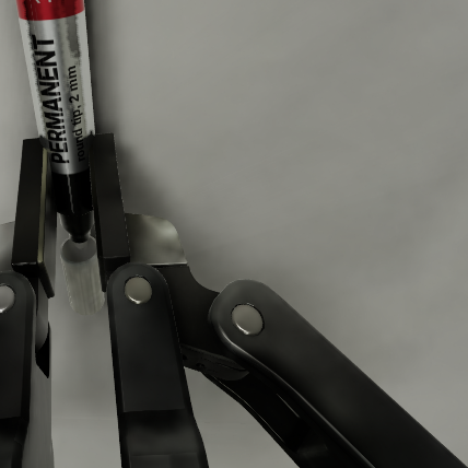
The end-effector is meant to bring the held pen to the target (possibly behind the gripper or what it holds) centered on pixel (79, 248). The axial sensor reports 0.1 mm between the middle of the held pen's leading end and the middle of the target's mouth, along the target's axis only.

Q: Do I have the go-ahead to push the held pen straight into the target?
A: Yes. It's lined up and straight, so push it straight in.

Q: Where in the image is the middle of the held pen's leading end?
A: [81, 248]

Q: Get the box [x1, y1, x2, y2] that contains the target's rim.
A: [62, 235, 96, 262]

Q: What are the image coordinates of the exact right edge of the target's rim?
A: [96, 245]

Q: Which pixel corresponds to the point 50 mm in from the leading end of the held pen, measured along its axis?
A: [64, 115]

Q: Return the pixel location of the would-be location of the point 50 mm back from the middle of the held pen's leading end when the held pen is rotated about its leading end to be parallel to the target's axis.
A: [62, 116]

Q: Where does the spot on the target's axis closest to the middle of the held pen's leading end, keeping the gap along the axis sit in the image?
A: [79, 248]

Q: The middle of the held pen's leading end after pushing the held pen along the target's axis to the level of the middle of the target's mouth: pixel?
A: [81, 248]
